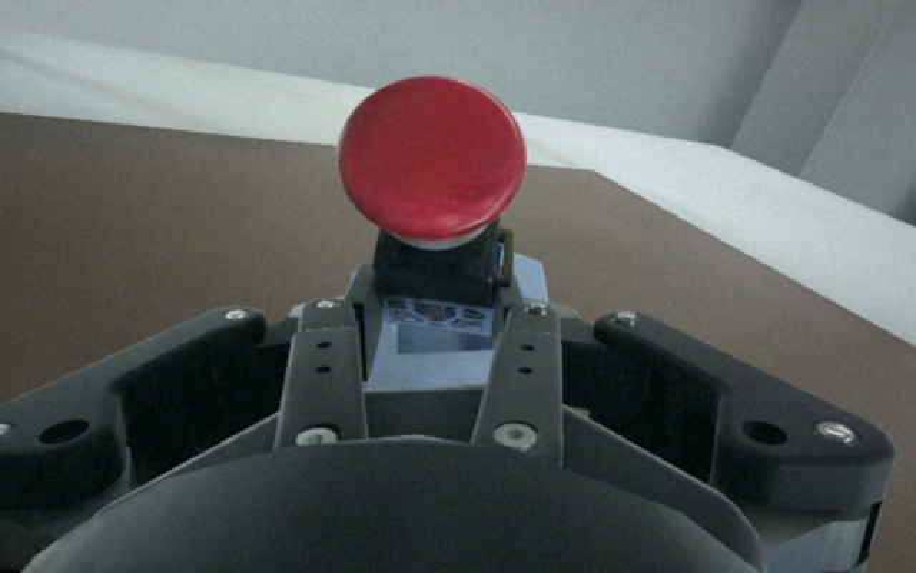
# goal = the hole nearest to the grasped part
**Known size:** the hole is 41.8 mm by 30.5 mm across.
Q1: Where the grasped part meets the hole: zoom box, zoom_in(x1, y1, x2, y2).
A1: zoom_in(110, 30, 640, 560)
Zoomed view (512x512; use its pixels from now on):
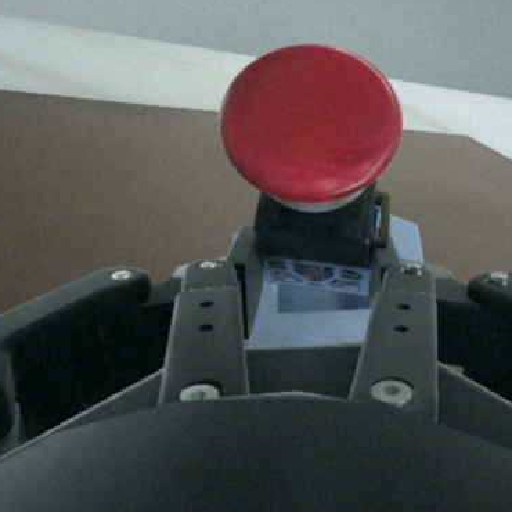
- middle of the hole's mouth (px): (326, 274)
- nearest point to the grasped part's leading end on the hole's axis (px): (324, 251)
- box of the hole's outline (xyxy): [269, 237, 387, 314]
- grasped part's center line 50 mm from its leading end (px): (311, 181)
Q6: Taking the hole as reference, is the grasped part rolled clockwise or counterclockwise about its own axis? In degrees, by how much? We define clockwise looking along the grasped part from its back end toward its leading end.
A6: clockwise, 11 degrees
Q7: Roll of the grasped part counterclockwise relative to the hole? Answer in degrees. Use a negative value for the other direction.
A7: -11
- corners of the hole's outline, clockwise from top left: (271, 243), (379, 237), (387, 307), (269, 314)
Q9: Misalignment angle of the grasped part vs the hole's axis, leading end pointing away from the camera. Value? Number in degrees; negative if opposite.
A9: 10
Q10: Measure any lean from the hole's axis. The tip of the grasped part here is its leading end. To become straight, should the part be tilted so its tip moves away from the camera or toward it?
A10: It should be tilted so its tip moves toward the camera.
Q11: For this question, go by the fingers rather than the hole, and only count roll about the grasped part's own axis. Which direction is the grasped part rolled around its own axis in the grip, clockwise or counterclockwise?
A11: clockwise
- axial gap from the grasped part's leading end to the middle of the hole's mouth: 15.1 mm
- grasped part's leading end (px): (321, 259)
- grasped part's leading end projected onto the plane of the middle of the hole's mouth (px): (323, 282)
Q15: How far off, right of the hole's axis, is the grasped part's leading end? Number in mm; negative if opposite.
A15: -1.6
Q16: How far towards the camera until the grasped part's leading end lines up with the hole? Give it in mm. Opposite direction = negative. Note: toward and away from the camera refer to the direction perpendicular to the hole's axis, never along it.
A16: -3.3
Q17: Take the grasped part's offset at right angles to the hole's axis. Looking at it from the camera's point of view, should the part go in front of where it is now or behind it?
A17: behind
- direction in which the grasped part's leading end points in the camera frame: [0.02, 0.42, 0.91]
